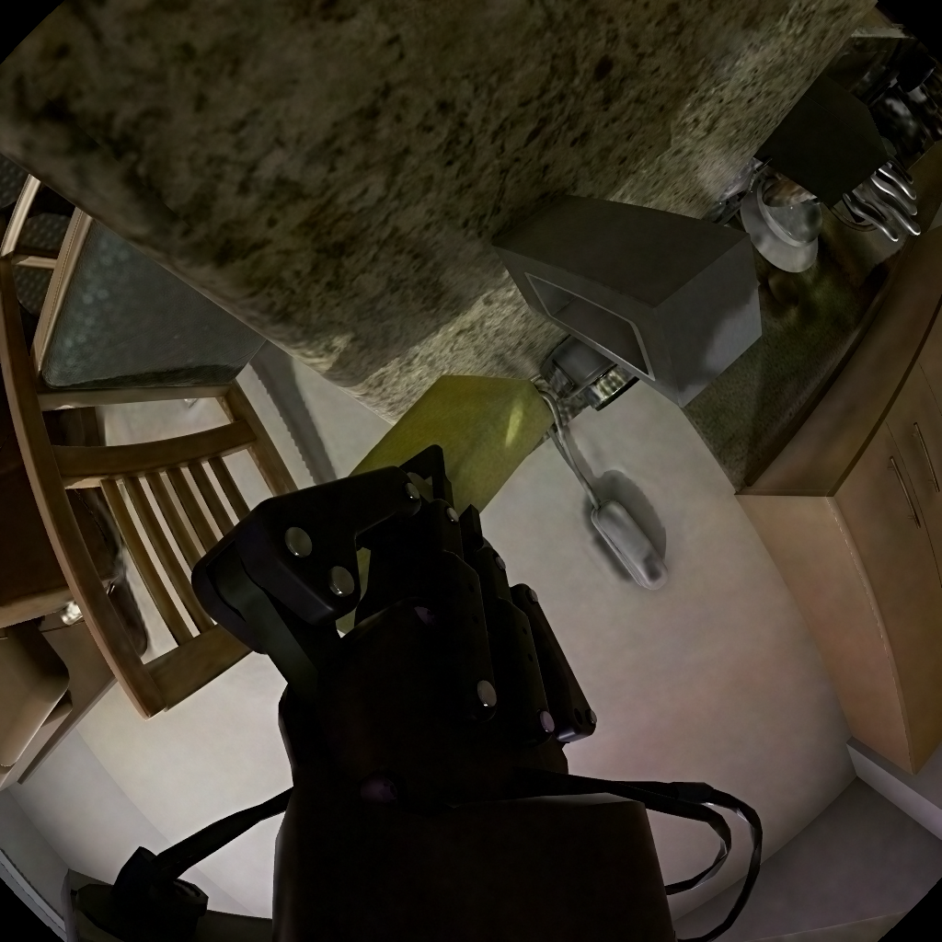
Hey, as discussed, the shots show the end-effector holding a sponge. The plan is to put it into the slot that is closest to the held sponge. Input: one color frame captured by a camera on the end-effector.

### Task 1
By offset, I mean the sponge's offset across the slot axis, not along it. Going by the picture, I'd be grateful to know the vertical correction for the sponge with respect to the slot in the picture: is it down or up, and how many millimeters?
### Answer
Up, 1.3 mm
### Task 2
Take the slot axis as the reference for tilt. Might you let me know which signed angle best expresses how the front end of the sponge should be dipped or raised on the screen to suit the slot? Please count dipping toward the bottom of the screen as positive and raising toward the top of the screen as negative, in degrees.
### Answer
+8°
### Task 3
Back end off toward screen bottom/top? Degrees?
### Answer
Toward screen bottom, 8°
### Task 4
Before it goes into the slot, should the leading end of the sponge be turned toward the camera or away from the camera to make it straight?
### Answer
toward
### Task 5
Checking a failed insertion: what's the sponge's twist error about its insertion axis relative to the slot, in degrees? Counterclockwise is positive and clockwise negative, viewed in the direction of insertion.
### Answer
10°
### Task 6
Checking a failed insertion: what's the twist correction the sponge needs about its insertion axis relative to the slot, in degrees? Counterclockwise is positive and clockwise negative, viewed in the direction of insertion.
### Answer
-10°
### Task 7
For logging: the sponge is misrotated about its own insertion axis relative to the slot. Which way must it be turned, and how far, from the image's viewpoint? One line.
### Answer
clockwise 10 degrees
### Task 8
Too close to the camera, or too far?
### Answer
Too far.
